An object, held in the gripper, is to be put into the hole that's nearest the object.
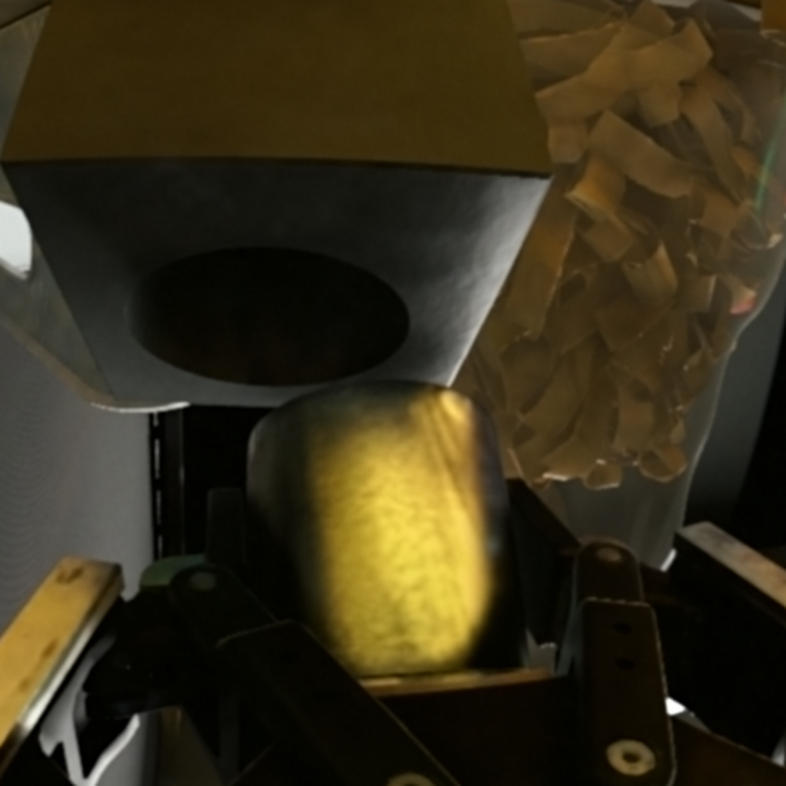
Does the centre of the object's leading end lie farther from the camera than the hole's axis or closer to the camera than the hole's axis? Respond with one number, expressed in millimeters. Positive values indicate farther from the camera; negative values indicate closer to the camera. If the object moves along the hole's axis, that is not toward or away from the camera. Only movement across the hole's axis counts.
24.5
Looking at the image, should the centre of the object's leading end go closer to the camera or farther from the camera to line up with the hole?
Closer
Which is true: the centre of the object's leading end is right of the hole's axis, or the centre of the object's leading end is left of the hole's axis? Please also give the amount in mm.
Right, 23.2 mm
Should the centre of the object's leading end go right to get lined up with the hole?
No
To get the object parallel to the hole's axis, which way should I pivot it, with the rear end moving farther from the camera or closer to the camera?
Farther
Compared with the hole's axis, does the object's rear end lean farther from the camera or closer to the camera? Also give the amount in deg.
Closer, 4°
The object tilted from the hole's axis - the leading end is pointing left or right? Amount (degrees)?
Left, 3°
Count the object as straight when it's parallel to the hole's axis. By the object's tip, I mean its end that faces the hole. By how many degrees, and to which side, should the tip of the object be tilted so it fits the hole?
3° to the right
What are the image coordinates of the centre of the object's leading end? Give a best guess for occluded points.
[371, 433]
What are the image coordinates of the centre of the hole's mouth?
[266, 329]
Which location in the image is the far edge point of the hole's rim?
[274, 386]
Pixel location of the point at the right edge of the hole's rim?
[411, 330]
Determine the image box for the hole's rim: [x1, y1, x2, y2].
[125, 247, 409, 386]
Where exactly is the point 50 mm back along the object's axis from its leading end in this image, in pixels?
[384, 652]
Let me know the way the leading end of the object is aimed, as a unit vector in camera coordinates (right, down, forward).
[0.01, -0.88, 0.48]
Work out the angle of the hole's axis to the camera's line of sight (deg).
62°
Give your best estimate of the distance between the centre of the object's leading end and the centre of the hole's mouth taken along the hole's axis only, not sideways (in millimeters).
13.9 mm
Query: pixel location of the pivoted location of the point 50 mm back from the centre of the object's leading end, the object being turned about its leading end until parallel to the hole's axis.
[369, 653]
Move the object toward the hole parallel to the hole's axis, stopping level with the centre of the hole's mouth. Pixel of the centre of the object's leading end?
[370, 378]
